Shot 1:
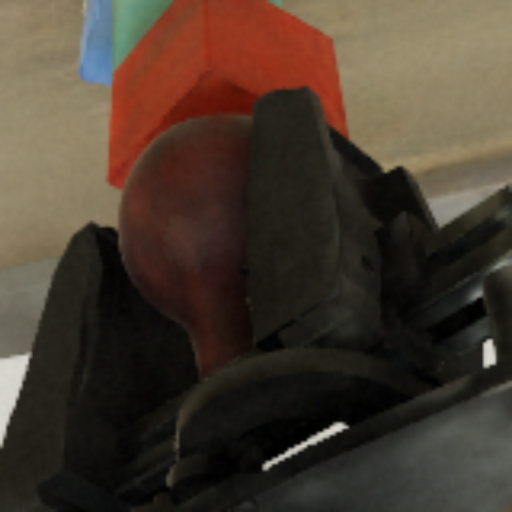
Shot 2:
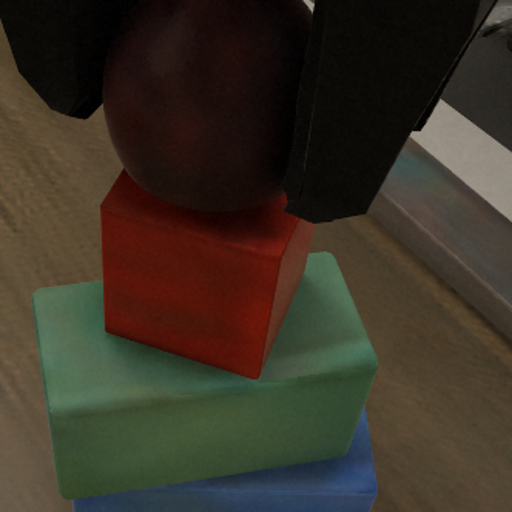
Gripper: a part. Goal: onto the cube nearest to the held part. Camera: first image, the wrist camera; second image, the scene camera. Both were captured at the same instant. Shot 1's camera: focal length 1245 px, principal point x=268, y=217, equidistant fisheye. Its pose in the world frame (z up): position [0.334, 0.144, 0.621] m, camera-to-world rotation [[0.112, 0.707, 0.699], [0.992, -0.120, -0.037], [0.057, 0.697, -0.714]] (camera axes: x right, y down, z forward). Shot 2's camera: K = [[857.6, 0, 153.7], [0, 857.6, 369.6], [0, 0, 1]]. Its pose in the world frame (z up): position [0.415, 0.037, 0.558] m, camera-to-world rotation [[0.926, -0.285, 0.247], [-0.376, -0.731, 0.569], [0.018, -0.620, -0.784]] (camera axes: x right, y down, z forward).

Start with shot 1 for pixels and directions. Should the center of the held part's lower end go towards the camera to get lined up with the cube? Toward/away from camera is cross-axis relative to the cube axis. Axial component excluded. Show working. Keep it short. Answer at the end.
Shot 1: leading end at x=224, y=182, cube at x=226, y=166
Shot 2: leading end at x=212, y=148, cube at x=219, y=174
Let g be the gap along the axis, d the offset away from shot 1's camera, and s the offset to the right in shot 1
s ≈ -0.4 mm
In shot 1 it looks 2.4 mm out along the axis: 0.67 g + 0.74 d = 2.4
In shot 2 it looks -1.4 mm across the axis (right is positive): 0.92 d - 0.38 s = -1.4
Solving: g = 5.4 mm, d = -1.7 mm
Answer: no
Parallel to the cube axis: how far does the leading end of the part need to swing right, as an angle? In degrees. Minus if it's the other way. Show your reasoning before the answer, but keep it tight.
Leading end at x=224, y=182
30 mm back along its center line: x=229, y=330
If it were straight, that would be at x=231, y=329
The difference has a component of 1.6 px left
At about 7.24 px/mm, that's 1.6 / 7.24 = 0.2 mm
Its back end leans asin(0.2 / 30) = 0° that way
Answer: 0
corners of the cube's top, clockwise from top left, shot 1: x=202, y=66, x=353, y=145, x=247, y=254, x=101, y=187
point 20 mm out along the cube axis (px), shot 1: x=230, y=257
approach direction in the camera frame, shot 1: [-0.06, -0.70, 0.71]
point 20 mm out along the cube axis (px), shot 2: x=231, y=57
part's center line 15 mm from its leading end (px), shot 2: x=221, y=57
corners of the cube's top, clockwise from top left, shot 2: x=161, y=102, x=333, y=142, x=288, y=259, x=96, y=209
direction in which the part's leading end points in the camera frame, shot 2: [-0.03, 0.62, 0.79]
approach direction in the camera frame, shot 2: [-0.02, 0.62, 0.78]
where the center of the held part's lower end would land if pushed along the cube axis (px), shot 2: x=210, y=178
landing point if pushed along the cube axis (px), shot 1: x=223, y=158
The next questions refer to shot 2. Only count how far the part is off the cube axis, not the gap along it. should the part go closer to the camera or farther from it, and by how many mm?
farther from the camera, 1.0 mm
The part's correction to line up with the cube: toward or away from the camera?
Away
